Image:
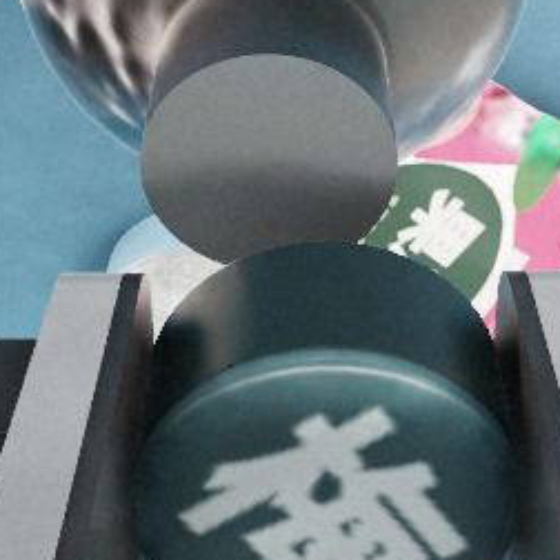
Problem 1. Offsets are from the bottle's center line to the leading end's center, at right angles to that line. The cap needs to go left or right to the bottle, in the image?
Left
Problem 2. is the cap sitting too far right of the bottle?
yes
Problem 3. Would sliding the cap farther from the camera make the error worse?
Yes
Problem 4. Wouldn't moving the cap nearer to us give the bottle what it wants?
Yes
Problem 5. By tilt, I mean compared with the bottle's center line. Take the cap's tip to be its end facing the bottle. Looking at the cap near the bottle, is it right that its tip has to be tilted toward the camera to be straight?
Yes
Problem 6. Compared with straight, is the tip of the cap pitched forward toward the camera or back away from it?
The tip is pitched back away from the camera.
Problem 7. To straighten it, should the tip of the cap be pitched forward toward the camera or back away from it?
The tip should be pitched forward toward the camera.
